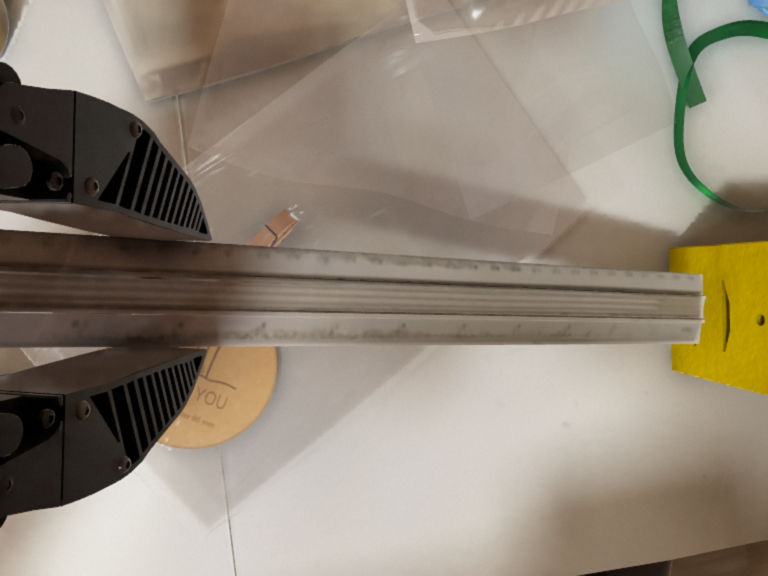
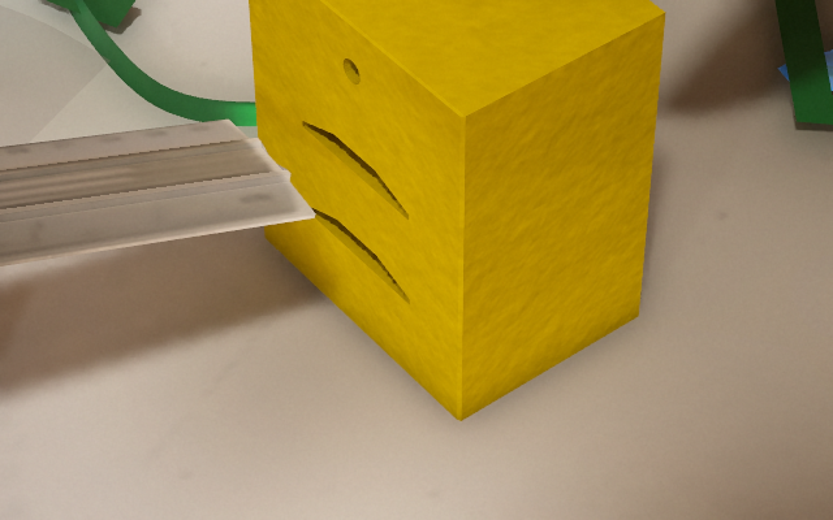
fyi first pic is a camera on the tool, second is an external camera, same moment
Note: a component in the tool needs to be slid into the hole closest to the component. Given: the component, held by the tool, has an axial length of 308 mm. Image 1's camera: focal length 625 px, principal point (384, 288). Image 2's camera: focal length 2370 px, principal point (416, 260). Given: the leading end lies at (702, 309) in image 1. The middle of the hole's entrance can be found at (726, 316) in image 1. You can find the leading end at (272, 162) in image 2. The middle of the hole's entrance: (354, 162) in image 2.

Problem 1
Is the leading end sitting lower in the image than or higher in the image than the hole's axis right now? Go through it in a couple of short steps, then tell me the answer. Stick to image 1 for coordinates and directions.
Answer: Leading end at (702, 309), hole at (726, 316)
Gap along the axis ≈ 15.6 mm
Pushed straight in, it lands at (733, 307)
Its miss has a component of 8.4 px up in the image
Scale that way ≈ 2.17 px/mm
Offset = 8.4 / 2.17 = 3.9 mm
=> higher
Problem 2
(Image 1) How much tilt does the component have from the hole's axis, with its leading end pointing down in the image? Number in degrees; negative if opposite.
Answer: 3
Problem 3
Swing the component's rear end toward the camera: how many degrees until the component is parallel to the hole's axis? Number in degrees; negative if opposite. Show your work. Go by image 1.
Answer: If it were straight, the component would be seen about 56° from end-on
It's seen about 37° from end-on
Its rear end leans 56 - 37 = 19° toward the camera, so its leading end points away from the camera
=> -19
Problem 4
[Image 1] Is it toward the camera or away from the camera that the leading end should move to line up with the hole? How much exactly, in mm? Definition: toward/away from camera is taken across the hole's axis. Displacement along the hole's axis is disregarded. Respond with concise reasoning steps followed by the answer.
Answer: Image 1: leading end at (702, 309), hole at (726, 316)
Image 2: leading end at (272, 162), hole at (354, 162)
Let g be the gap along the axis, d the offset away from image 1's camera, and s the offset downward in image 1
s ≈ -3.9 mm
In image 1 it looks 9.3 mm out along the axis: 0.82 g + 0.58 d = 9.3
In image 2 it looks -7.0 mm across the axis (down is positive): 0.73 d + 0.68 s = -7.0
Solving: g = 15.6 mm, d = -6.0 mm
=> away, 6.0 mm
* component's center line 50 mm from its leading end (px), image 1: (621, 306)
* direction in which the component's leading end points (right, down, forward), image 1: [0.90, 0.03, 0.43]
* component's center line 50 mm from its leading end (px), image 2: (32, 195)
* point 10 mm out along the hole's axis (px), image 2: (311, 184)
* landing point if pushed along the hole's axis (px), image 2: (339, 128)
